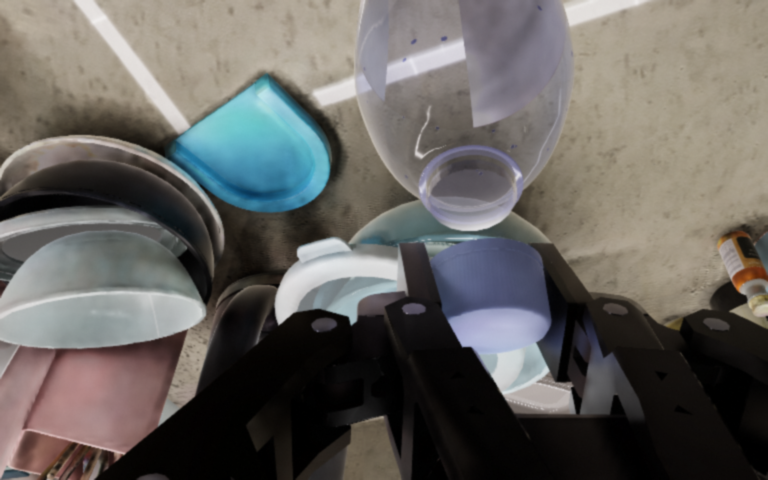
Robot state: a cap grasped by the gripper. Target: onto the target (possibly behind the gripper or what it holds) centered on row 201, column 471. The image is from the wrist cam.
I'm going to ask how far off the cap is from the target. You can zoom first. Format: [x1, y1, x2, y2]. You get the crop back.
[350, 140, 610, 400]
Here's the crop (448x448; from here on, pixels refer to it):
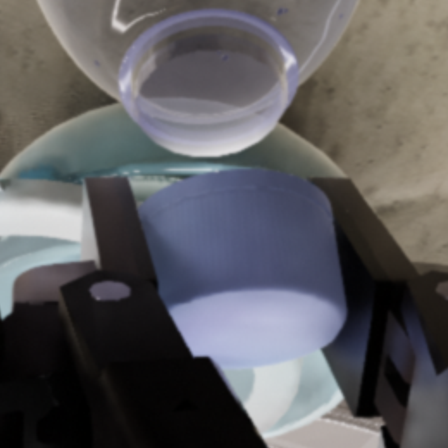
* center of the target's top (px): [208, 106]
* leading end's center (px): [229, 220]
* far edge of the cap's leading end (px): [232, 265]
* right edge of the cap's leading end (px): [331, 210]
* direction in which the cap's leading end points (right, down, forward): [-0.02, -0.85, 0.53]
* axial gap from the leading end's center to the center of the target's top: 24.7 mm
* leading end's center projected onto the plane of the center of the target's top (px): [219, 108]

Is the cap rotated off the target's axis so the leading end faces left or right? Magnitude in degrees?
1.6° left

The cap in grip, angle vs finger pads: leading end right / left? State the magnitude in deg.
0.2° left

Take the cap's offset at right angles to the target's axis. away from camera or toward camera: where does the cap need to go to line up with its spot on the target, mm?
toward camera, 0.7 mm

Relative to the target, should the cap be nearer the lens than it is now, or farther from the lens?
Nearer

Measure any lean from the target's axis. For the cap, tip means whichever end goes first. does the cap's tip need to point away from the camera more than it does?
yes
